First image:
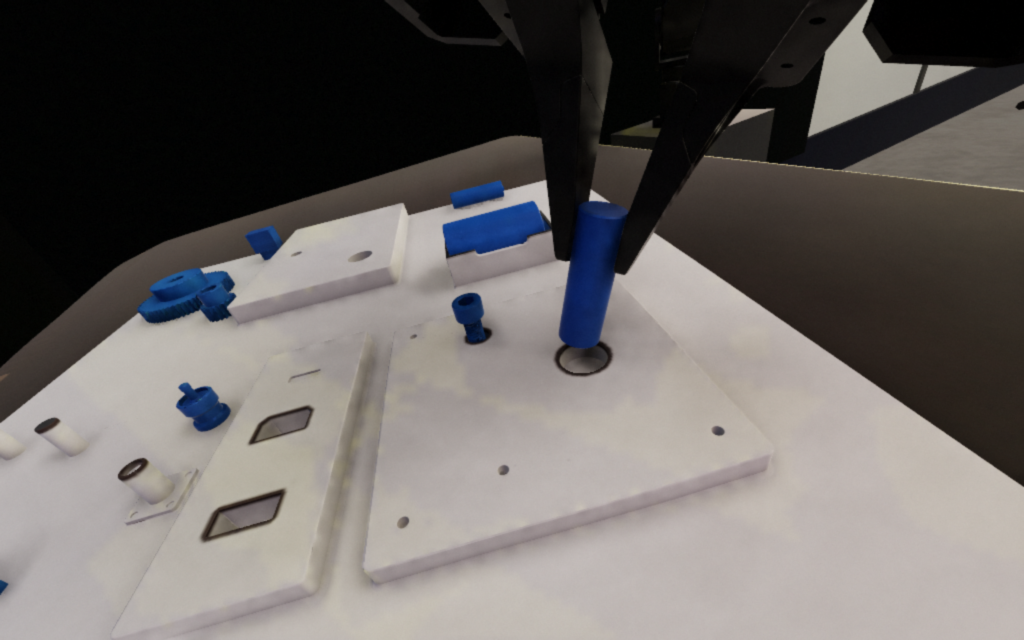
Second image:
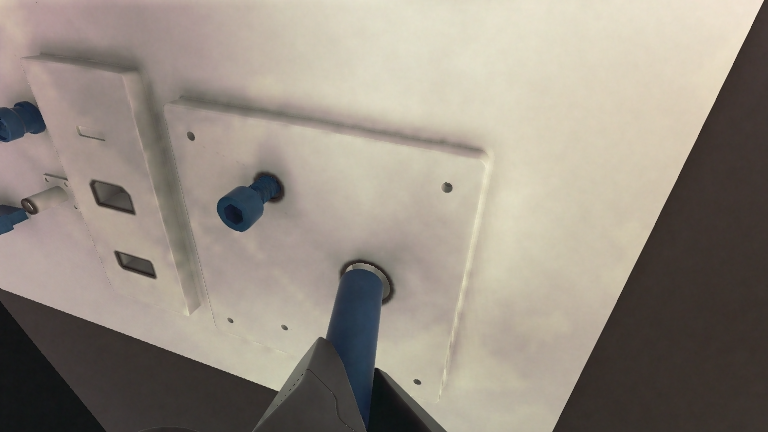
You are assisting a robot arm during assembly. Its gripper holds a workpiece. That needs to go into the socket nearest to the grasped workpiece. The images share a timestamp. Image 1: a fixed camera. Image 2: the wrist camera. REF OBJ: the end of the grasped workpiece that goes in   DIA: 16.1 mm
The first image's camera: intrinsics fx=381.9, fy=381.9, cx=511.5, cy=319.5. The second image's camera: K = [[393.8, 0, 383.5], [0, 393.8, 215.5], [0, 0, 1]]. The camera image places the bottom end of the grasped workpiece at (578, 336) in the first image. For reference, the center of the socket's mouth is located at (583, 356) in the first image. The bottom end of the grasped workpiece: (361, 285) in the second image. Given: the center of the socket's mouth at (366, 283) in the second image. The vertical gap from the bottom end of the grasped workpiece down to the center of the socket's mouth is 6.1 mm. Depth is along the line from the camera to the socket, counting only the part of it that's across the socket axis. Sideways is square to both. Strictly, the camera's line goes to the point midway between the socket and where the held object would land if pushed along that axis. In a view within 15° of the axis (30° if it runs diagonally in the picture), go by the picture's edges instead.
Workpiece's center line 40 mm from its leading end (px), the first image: (598, 236)
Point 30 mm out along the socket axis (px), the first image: (574, 288)
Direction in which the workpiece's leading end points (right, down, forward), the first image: [-0.06, 0.82, 0.57]
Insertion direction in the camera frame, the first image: [0.20, 0.81, 0.55]
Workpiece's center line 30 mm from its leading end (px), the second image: (348, 358)
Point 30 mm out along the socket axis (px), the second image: (330, 344)
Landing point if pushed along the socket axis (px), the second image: (367, 274)
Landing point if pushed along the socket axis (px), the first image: (580, 348)

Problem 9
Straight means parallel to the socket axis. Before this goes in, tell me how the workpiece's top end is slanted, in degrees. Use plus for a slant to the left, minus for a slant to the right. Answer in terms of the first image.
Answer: -15°

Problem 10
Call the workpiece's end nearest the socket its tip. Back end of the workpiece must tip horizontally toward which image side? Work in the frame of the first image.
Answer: Left

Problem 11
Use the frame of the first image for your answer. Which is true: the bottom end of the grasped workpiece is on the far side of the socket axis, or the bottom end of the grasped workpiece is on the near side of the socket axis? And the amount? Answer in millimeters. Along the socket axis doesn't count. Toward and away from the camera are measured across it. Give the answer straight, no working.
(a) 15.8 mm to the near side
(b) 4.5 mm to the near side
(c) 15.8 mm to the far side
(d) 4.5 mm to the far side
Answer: d

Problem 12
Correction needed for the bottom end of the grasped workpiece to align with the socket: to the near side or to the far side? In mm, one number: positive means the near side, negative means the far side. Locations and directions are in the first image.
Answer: 4.5

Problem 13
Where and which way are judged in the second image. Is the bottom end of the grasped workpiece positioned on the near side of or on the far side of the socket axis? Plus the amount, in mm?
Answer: Near side, 4.4 mm

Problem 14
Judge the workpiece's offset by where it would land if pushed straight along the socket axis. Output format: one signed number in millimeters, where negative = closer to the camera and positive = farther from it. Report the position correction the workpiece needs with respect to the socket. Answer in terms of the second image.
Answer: 4.4
